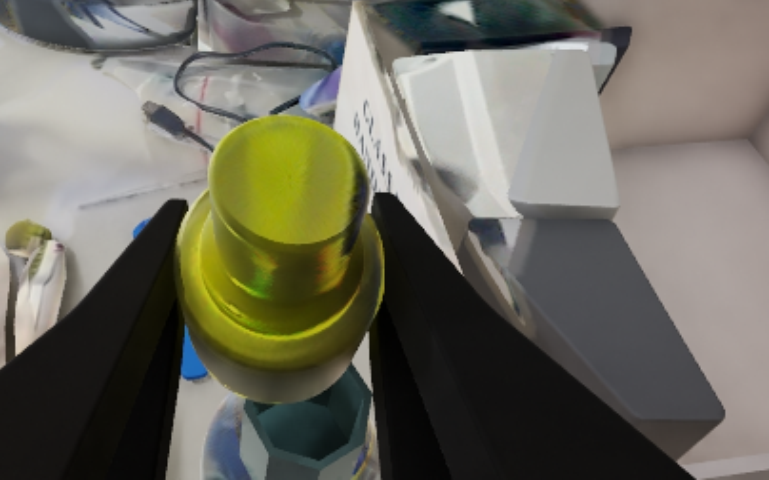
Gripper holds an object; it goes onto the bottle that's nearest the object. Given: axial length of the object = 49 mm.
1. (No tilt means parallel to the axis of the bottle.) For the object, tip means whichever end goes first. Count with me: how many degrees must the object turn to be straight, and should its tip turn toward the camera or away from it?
15 degrees, toward the camera.
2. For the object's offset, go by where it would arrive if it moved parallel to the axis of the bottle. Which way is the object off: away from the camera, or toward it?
away
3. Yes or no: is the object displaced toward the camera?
No
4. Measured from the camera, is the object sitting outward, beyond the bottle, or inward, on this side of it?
Outward
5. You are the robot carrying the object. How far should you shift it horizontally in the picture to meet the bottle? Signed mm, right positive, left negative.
+8.6 mm
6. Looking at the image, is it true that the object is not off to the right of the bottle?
Yes
